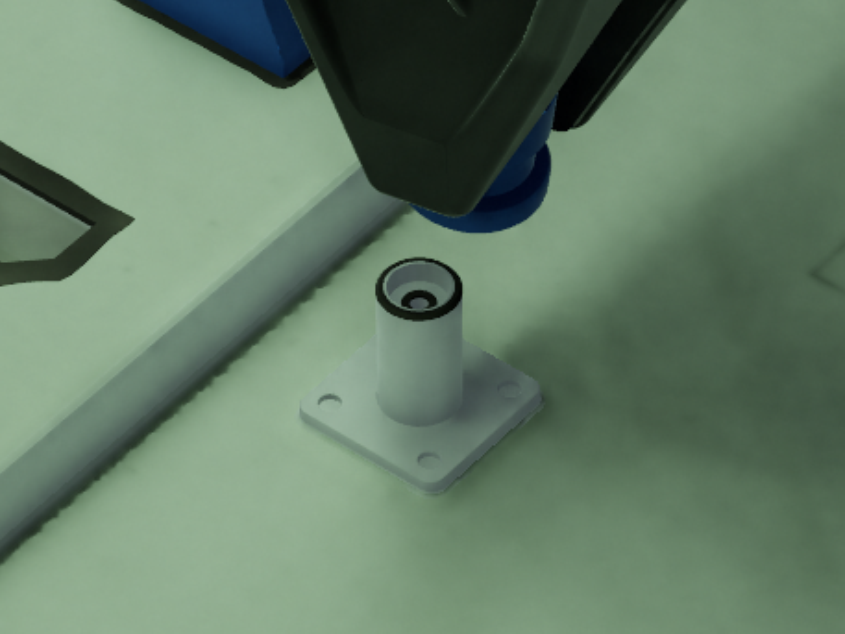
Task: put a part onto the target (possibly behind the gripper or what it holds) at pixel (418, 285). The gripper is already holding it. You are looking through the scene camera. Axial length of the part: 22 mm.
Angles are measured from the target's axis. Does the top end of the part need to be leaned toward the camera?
No
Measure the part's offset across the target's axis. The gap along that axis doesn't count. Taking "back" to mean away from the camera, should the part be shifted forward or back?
forward
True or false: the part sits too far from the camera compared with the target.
True
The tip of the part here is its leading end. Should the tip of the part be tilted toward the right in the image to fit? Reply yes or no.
yes
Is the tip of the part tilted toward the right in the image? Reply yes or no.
no
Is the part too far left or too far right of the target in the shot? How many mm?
Right, 5 mm
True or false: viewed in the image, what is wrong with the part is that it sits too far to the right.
True
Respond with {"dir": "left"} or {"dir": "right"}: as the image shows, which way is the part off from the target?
{"dir": "right"}
